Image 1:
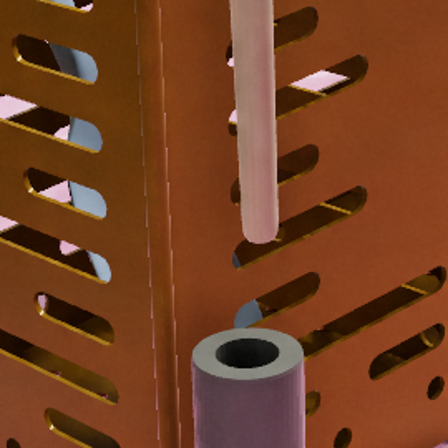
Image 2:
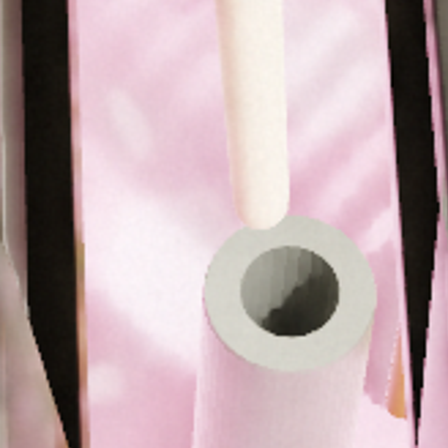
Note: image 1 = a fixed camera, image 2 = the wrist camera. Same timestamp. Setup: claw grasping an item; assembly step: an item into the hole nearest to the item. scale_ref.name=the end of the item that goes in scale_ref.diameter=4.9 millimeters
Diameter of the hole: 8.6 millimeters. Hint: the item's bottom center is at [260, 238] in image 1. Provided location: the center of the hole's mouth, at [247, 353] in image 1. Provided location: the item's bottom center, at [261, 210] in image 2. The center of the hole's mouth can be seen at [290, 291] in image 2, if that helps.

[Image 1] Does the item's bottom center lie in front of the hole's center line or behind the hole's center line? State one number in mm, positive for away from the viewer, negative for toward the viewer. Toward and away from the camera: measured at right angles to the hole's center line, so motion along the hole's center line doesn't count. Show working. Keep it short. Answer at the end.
Image 1: bottom at [260, 238], hole at [247, 353]
Image 2: bottom at [261, 210], hole at [290, 291]
Let g be the gap along the axis, d the offset away from image 1's camera, and s the offset to the right in image 1
s ≈ 2.2 mm
In image 1 it looks 14.9 mm out along the axis: 0.88 g + 0.48 d = 14.9
In image 2 it looks -3.0 mm across the axis (right is positive): 0.98 d + 0.21 s = -3.0
Solving: g = 18.9 mm, d = -3.5 mm
=> -3.5
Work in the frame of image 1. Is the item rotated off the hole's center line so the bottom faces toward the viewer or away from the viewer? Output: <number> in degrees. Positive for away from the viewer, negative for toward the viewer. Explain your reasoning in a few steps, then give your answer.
Bottom at [260, 238]
20 mm back along its center line: [255, 98]
If it were straight, that would be at [257, 93]
The difference has a component of 4.5 px toward the viewer
At about 2.96 px/mm, that's 4.5 / 2.96 = 1.5 mm
Its upper end leans asin(1.5 / 20) = 4° that way, so its bottom points away from the viewer
=> 4
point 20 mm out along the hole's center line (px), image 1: [243, 219]
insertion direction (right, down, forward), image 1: [0.13, 0.85, 0.50]
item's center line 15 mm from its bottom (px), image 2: [255, 115]
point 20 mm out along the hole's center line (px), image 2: [302, 177]
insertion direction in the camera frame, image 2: [-0.08, 0.65, 0.76]
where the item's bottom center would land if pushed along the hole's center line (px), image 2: [251, 317]
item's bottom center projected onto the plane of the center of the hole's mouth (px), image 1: [263, 365]
